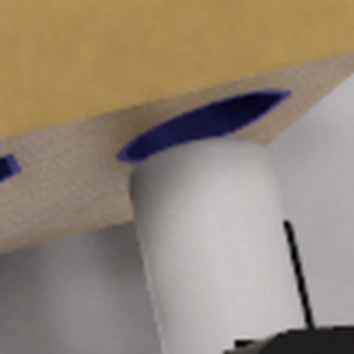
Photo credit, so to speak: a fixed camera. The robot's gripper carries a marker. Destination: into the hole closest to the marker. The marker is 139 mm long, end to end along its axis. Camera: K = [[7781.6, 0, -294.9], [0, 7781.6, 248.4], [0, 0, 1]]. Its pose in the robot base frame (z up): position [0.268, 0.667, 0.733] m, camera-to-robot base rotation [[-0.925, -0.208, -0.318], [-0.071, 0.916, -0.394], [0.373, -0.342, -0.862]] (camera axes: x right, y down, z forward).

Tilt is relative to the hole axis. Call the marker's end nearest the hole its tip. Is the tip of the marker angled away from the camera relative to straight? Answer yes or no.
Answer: yes
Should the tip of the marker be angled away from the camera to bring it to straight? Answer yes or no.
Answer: no
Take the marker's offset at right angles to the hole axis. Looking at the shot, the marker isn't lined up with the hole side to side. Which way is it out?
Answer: Left
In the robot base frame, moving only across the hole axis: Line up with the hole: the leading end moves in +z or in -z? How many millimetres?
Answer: 3.5 mm +z
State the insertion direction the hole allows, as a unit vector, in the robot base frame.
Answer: [0.44, -0.90, 0.00]
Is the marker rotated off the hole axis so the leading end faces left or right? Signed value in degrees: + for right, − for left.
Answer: 8
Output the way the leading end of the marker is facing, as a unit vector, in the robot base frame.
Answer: [0.27, -0.96, -0.02]
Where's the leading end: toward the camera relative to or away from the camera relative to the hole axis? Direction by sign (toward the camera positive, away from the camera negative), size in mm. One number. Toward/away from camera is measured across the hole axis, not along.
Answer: -2.8
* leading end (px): [196, 158]
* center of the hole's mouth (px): [204, 125]
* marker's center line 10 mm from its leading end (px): [214, 238]
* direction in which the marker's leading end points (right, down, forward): [-0.18, -0.93, 0.31]
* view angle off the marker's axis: 72°
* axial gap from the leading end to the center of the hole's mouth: 2.8 mm
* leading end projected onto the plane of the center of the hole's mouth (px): [188, 136]
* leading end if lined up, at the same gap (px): [212, 146]
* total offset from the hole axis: 3.6 mm
